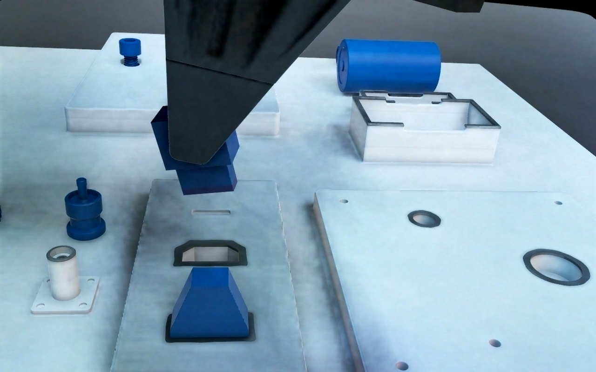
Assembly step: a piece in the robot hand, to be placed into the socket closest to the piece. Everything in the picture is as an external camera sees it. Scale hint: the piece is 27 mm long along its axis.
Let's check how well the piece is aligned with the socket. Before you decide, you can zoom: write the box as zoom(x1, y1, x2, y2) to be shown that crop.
zoom(110, 140, 280, 310)
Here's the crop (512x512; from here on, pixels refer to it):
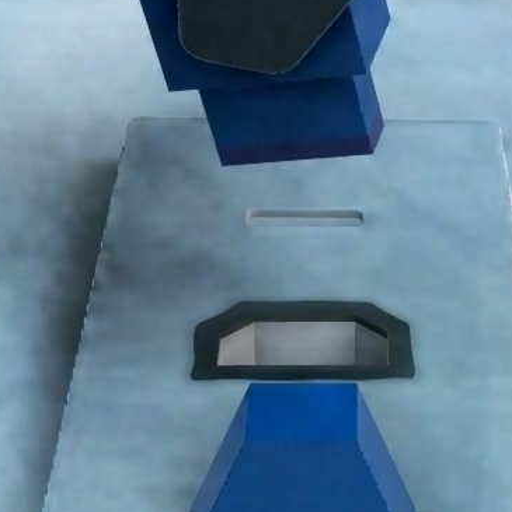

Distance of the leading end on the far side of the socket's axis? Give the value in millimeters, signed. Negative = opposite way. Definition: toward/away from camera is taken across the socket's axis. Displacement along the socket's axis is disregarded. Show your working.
Leading end at [305, 140], socket at [304, 339]
Gap along the axis ≈ 23.8 mm
Pushed straight in, it lands at [305, 328]
Its miss has a component of 10.5 px farther from the camera
Scale that way ≈ 5.0 px/mm
Offset = 10.5 / 5.0 = 2.1 mm
Final answer: +2.1

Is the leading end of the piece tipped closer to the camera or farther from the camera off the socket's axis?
Farther

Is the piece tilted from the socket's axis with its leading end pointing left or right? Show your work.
Leading end at [305, 140]
10 mm back along its center line: [282, 58]
If it were straight, that would be at [306, 55]
The difference has a component of 23.5 px left
At about 9.81 px/mm, that's 23.5 / 9.81 = 2.4 mm
Its top leans asin(2.4 / 10) = 14° that way, so its leading end points right
Final answer: Right
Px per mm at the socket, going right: 9.1
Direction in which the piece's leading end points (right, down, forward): [0.17, 0.85, 0.50]
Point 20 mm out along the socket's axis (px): [305, 181]
